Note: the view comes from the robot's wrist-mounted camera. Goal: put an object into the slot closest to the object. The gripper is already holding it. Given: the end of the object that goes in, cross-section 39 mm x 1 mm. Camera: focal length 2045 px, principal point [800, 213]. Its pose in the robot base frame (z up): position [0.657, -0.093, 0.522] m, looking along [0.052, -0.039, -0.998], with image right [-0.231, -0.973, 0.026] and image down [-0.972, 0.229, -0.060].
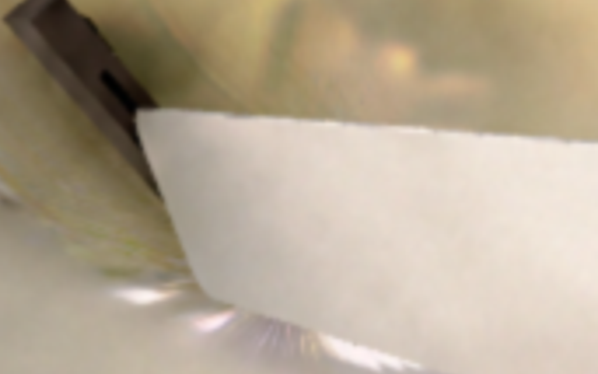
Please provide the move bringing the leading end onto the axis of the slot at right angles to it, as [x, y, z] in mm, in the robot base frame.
[8.8, -4.1, 0.0]
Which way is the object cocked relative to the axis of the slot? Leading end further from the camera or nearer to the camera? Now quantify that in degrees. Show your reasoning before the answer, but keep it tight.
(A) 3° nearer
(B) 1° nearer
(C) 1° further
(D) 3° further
If it were straight, the object would be seen about 20° from end-on
It's seen about 17° from end-on
Its rear end leans 20 - 17 = 3° nearer to the camera, so its leading end points further from the camera
Answer: D
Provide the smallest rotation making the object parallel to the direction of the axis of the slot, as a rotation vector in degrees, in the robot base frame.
[4, -1, 0]
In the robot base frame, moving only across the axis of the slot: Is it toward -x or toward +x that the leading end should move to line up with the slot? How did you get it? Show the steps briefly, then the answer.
Move toward the bottom of the picture ≈ -9.7 mm, along [-0.92, 0.38, -0.03]
Move further from the camera ≈ 0.6 mm, along [-0.29, -0.75, -0.60]
x: -9.7 × -0.92 + 0.6 × -0.29 = 8.8 mm
Answer: +x
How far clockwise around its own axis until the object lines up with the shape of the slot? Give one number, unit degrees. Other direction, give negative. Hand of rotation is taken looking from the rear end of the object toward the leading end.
-20
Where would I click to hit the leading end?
[166, 201]
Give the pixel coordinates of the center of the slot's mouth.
[170, 151]
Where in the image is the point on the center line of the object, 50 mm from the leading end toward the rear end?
[251, 220]
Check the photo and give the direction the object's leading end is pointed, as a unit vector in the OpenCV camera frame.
[-0.55, -0.07, 0.83]
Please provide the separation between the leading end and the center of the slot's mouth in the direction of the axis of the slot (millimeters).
4.2 mm
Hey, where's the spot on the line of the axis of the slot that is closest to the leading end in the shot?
[178, 152]
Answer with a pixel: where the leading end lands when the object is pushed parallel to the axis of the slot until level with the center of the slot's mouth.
[159, 199]
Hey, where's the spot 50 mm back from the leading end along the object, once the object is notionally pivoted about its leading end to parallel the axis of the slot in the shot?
[270, 221]
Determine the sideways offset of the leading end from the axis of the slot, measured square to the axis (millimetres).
9.7 mm
